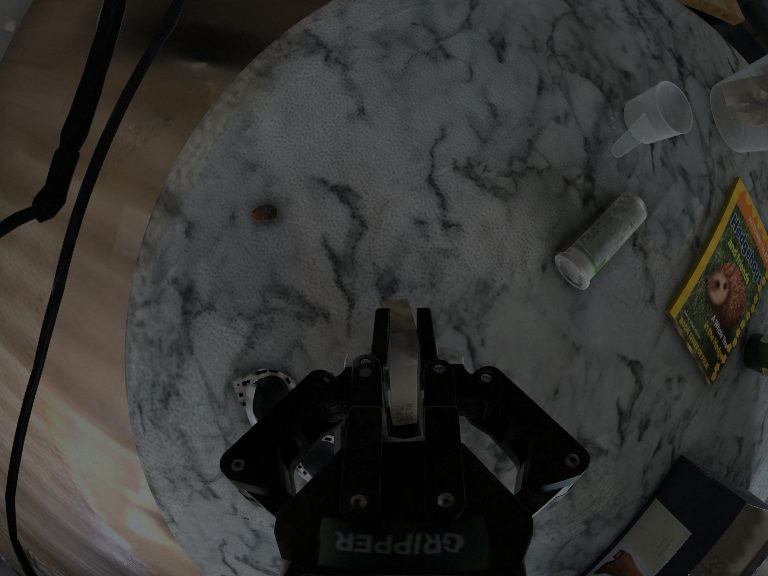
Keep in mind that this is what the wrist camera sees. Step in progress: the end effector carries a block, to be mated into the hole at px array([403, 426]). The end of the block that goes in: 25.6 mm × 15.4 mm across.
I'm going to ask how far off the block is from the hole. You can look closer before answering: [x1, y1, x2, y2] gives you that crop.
[300, 250, 500, 450]
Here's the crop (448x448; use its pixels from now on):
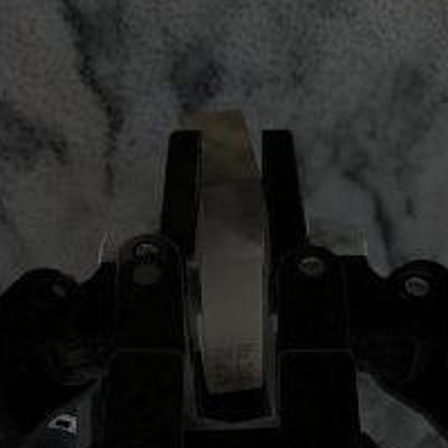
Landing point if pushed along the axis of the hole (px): (229, 363)
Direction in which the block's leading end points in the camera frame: [0.09, 0.82, 0.56]
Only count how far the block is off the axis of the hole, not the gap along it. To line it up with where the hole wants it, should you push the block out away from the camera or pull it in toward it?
Pull in
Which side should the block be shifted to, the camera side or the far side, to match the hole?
The camera side, 10.7 mm.
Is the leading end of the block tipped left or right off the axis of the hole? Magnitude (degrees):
0°
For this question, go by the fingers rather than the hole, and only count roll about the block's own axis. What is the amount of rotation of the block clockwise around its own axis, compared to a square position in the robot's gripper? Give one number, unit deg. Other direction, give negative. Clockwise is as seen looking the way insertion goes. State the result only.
-8
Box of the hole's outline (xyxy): [197, 352, 267, 439]
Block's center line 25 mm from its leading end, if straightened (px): (224, 300)
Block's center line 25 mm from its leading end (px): (223, 299)
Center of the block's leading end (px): (228, 355)
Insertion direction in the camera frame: [0.08, 0.81, 0.58]
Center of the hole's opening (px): (231, 394)
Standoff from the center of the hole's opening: 3.5 mm
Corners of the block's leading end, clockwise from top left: (197, 325), (248, 317), (263, 388), (208, 396)
